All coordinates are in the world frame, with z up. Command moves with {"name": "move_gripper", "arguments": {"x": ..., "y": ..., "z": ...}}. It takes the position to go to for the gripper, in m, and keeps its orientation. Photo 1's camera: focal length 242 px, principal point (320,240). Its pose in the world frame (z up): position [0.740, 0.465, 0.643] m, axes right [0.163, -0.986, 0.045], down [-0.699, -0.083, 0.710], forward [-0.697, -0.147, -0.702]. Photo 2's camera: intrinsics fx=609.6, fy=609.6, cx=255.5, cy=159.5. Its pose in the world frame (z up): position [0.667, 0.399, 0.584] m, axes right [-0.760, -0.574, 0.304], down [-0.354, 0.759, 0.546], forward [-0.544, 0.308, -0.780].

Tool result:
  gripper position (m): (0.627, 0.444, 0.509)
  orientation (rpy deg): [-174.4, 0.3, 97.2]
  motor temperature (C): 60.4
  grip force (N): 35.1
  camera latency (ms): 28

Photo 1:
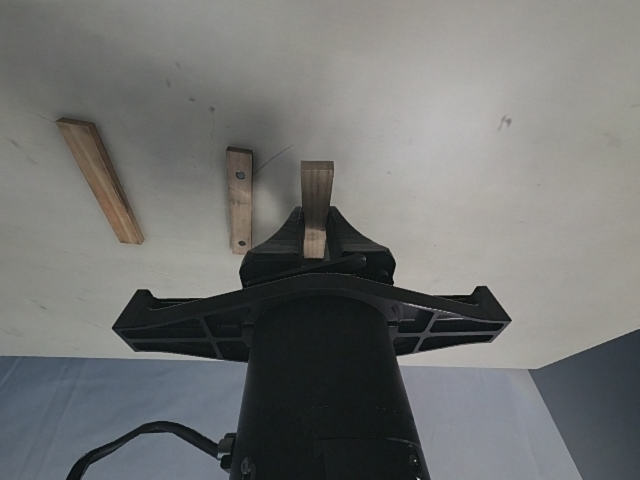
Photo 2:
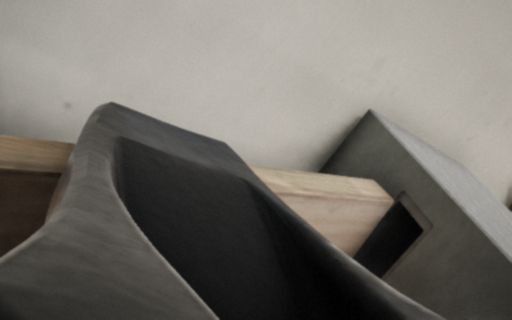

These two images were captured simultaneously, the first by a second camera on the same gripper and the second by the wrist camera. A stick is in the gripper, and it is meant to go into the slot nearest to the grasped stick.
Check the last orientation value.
[-174.4, 0.3, 97.2]
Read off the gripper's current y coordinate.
0.444 m
